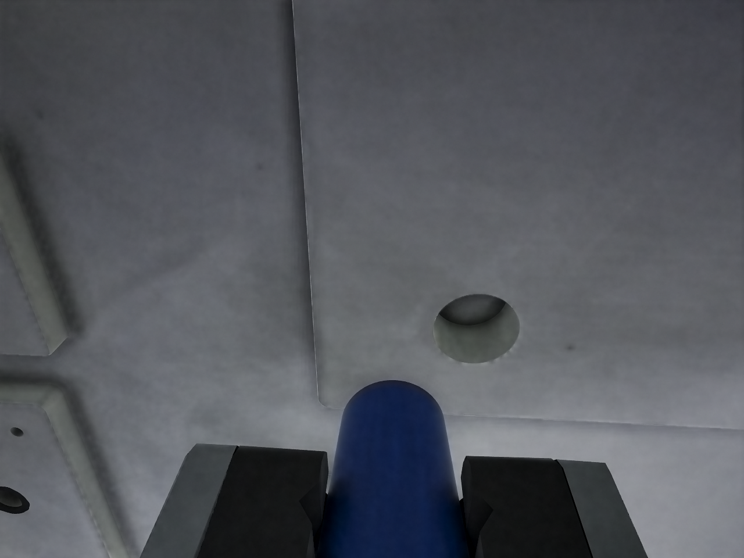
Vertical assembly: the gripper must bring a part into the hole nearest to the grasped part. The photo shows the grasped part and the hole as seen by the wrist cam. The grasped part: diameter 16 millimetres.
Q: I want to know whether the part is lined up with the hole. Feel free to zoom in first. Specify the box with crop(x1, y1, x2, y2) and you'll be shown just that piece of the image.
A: crop(230, 188, 600, 558)
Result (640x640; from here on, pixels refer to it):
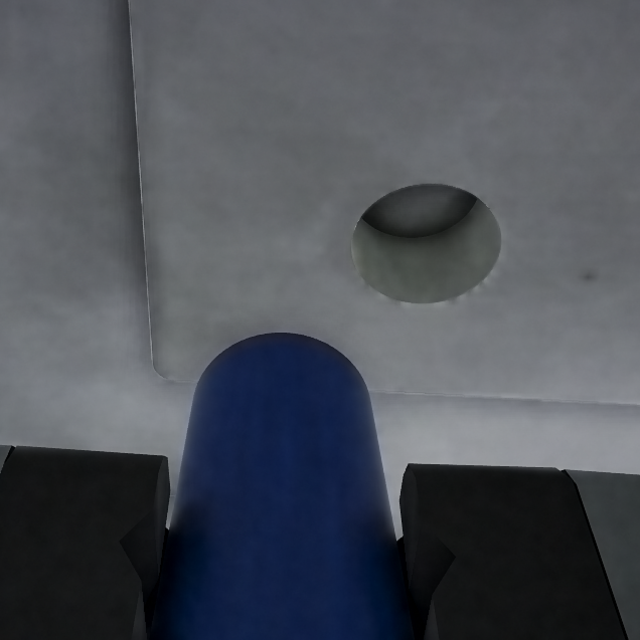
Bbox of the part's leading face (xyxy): [192, 330, 370, 488]
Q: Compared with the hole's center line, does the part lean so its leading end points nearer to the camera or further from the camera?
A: Further
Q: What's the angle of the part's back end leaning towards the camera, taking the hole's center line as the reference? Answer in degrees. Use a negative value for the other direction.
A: +15
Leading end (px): (281, 411)
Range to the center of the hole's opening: 10.4 cm
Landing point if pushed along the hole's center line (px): (288, 236)
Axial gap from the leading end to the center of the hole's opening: 26.7 mm
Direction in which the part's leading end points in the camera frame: [0.04, -0.27, 0.96]
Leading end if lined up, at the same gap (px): (458, 425)
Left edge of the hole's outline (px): (351, 251)
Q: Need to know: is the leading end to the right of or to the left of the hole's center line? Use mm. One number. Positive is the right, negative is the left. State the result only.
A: -15.6
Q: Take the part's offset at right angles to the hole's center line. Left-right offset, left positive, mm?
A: 15.6 mm
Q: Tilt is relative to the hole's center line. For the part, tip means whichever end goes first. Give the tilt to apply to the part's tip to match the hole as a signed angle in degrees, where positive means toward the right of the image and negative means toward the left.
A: +3°
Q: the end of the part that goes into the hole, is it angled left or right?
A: left
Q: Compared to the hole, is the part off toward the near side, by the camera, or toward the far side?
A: Toward the near side, 2.6 mm.
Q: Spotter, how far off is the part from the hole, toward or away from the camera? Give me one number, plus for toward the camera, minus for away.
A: +2.6 mm
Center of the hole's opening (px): (425, 246)
